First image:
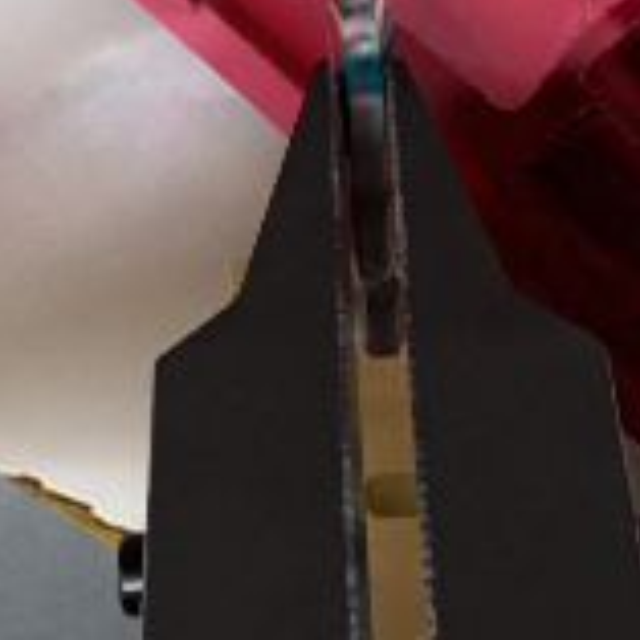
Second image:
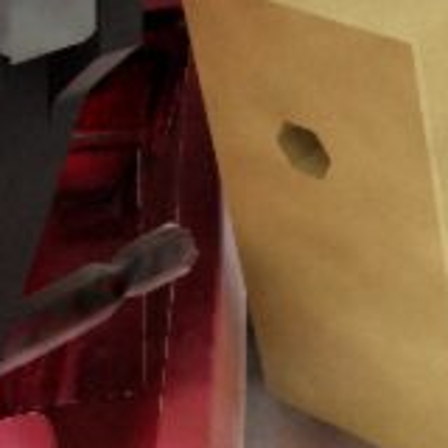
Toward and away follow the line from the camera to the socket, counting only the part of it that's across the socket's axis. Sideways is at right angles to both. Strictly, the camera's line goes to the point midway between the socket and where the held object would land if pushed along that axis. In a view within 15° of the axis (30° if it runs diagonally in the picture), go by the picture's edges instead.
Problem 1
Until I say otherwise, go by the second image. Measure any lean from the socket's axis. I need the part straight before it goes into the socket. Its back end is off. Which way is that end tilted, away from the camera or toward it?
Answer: Toward the camera.

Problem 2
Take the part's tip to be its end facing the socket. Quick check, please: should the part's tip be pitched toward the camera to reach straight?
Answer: Yes

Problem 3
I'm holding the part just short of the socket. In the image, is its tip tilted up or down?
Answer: Down

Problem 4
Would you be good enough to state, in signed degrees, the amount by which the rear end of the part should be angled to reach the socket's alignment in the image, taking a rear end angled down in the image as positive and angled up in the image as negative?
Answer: +10°
